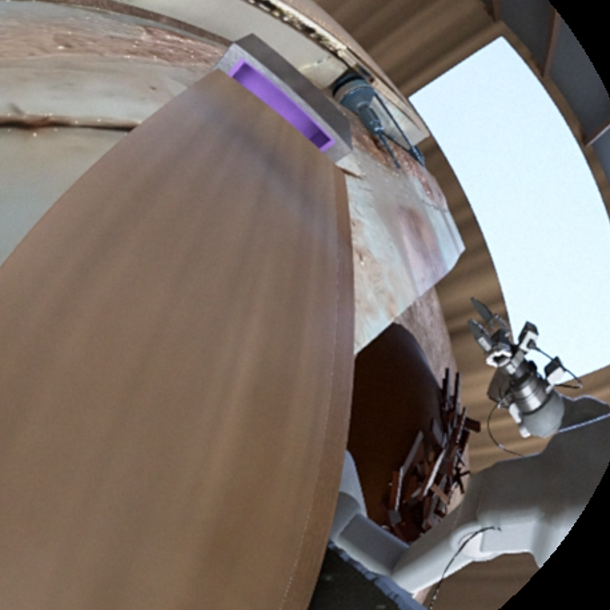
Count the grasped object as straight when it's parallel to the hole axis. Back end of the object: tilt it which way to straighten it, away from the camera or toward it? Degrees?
Away from the camera, 3.5°

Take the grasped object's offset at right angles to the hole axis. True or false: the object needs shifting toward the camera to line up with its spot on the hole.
False

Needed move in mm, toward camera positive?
-14 mm

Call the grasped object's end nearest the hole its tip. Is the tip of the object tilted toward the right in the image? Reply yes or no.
no

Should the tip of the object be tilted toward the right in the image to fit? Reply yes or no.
yes

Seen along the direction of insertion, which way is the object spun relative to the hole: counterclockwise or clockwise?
It's spun counterclockwise.

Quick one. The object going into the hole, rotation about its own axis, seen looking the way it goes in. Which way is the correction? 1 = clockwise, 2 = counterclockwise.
1

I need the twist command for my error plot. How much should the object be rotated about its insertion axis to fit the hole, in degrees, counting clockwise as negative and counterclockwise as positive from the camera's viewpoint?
-2.0°
